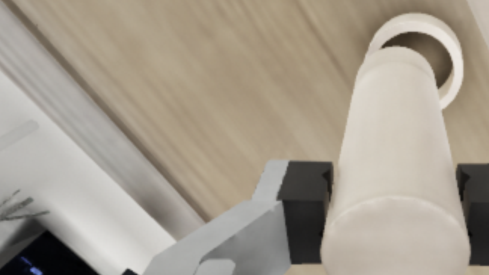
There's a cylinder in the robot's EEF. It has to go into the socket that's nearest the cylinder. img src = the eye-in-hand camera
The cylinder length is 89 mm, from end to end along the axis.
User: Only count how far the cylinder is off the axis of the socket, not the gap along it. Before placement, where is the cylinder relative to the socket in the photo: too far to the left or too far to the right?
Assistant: It's too far to the left.
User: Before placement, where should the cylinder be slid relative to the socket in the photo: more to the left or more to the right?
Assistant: It should be slid more to the right.
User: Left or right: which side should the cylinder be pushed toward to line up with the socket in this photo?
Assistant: right
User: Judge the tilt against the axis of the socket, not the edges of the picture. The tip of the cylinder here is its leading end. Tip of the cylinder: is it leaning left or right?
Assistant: Left.
